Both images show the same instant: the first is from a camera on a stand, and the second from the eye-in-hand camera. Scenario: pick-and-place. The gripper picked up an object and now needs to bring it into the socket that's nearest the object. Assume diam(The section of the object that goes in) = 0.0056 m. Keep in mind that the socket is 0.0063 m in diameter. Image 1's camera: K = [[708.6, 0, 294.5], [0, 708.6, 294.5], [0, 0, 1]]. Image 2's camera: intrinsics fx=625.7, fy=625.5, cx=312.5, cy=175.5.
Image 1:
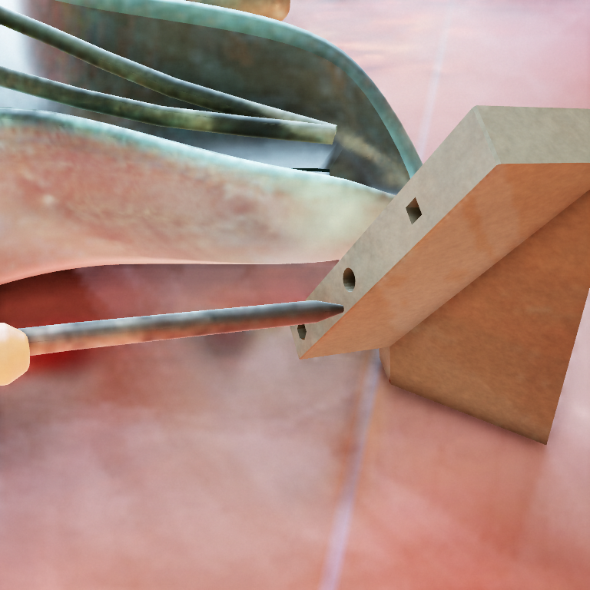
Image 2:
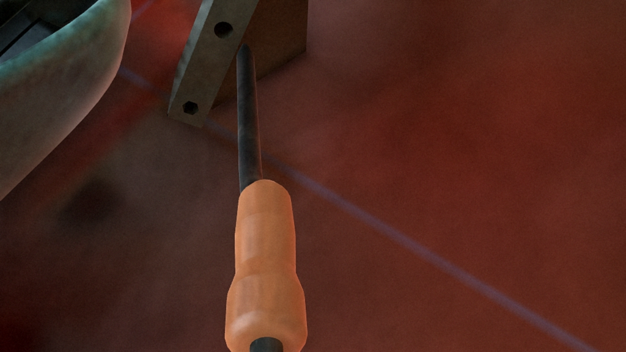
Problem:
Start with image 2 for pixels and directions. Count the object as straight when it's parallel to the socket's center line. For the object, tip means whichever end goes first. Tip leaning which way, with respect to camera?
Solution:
Away from the camera.

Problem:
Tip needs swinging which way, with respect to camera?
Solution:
Toward the camera.

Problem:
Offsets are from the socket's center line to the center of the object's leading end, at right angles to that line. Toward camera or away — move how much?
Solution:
2.5 mm toward the camera.

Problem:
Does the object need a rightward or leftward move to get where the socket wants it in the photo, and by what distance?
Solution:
Leftward, 7.2 mm

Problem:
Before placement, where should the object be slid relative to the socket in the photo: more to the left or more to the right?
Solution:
It should be slid more to the left.
